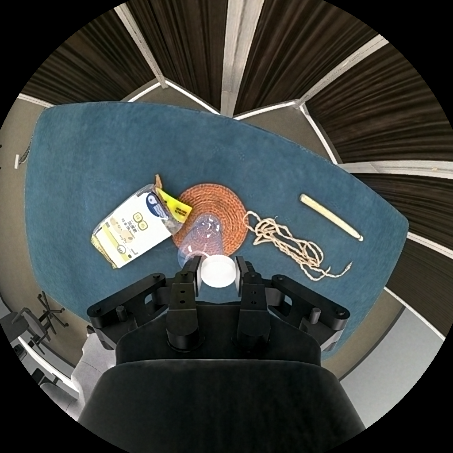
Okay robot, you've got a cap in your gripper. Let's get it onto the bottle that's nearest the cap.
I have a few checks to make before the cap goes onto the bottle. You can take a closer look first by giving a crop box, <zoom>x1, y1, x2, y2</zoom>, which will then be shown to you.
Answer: <zoom>170, 190, 280, 300</zoom>
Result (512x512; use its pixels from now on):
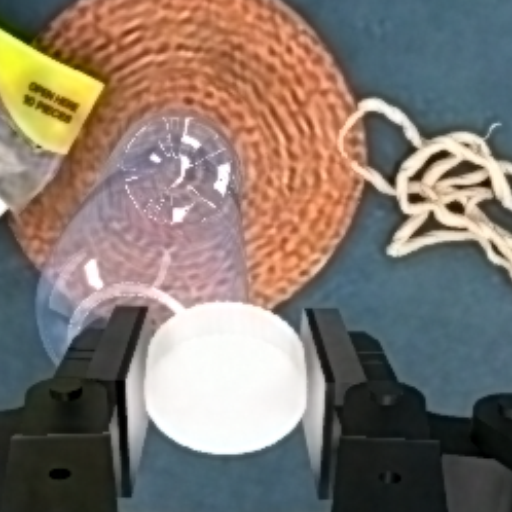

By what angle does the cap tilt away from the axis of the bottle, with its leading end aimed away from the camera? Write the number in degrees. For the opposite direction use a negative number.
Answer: -12

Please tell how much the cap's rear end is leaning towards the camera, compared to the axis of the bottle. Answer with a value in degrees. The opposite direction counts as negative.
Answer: -12

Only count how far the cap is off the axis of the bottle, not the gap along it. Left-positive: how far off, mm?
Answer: -20 mm

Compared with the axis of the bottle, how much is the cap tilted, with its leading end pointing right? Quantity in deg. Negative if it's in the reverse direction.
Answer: -1

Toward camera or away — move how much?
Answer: 10 mm away from the camera.

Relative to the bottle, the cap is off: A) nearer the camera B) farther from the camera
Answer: A

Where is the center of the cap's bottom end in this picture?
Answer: (226, 364)

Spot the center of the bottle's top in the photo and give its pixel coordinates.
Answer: (132, 345)

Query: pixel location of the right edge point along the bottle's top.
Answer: (200, 353)

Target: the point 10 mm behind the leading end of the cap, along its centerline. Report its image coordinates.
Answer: (225, 398)

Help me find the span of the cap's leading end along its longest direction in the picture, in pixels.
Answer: 160 px

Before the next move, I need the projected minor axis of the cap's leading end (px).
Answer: 119 px

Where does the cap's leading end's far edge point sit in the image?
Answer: (216, 419)

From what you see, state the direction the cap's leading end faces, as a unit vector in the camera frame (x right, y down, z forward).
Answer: [-0.03, -0.45, 0.89]

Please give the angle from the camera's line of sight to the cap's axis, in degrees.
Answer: 41 degrees

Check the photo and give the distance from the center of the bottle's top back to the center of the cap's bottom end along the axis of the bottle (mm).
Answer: 23 mm

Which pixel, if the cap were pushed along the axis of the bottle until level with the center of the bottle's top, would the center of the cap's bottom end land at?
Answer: (225, 315)
